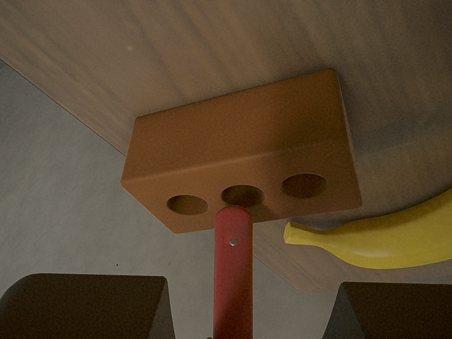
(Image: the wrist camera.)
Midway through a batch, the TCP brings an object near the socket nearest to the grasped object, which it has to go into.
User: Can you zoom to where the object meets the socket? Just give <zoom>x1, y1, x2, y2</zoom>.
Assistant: <zoom>120, 120, 330, 330</zoom>
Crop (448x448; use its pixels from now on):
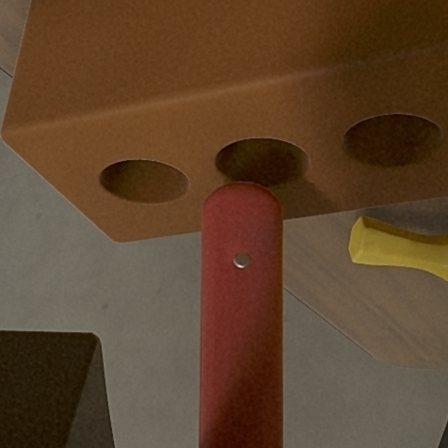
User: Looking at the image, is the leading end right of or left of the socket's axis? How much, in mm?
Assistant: 4.1 mm left
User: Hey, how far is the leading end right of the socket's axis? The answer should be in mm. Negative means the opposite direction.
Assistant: -4.1
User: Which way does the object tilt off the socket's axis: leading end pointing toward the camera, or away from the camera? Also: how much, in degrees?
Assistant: 4 degrees toward
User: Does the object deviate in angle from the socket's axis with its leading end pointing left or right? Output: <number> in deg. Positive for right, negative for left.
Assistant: -1
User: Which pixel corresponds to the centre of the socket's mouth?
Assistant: (262, 163)
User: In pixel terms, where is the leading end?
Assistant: (242, 188)
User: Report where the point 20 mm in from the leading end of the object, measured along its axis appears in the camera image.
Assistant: (241, 280)
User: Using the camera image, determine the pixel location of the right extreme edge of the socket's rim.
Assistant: (309, 164)
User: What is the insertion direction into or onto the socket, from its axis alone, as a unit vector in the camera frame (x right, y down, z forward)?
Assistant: [0.03, -0.82, 0.57]
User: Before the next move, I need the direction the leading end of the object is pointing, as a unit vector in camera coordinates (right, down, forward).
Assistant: [0.02, -0.86, 0.52]
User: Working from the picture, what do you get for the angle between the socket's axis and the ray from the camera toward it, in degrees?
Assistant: 59
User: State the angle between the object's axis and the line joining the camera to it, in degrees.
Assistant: 64
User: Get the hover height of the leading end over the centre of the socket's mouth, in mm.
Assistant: 6.0
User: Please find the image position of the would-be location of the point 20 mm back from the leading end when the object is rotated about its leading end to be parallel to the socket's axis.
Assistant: (240, 277)
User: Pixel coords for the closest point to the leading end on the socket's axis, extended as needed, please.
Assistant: (262, 188)
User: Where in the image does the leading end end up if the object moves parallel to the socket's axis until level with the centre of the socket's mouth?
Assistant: (243, 163)
